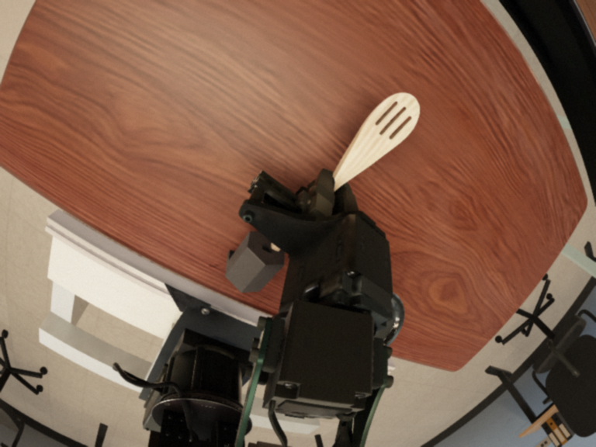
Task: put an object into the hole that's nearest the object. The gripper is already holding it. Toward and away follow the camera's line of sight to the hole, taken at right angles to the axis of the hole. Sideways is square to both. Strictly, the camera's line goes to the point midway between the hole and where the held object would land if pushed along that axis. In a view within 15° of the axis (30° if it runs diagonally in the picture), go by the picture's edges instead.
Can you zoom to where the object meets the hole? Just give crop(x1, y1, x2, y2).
crop(220, 190, 320, 290)
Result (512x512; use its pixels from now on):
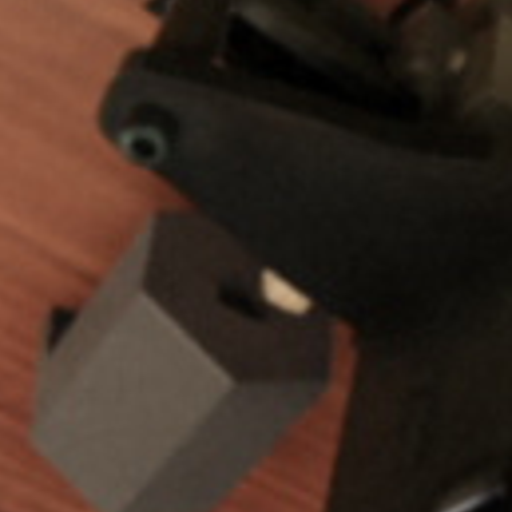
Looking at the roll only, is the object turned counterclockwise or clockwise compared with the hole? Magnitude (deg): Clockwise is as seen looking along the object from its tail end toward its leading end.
Unclear from this view: somewhere between 8.0 deg clockwise and 28.0 deg counterclockwise. I'd look again from closer, or from another side.
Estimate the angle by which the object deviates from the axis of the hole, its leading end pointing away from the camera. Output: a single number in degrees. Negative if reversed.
-6.4
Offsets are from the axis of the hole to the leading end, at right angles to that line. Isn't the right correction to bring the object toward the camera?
Yes
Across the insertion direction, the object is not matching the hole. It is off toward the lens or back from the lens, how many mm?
Back from the lens, 4.2 mm.
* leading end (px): (279, 295)
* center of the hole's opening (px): (243, 294)
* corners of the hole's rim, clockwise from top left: (222, 266), (267, 288), (264, 324), (217, 301)
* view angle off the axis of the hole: 52.6 deg
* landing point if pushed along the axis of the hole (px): (276, 299)
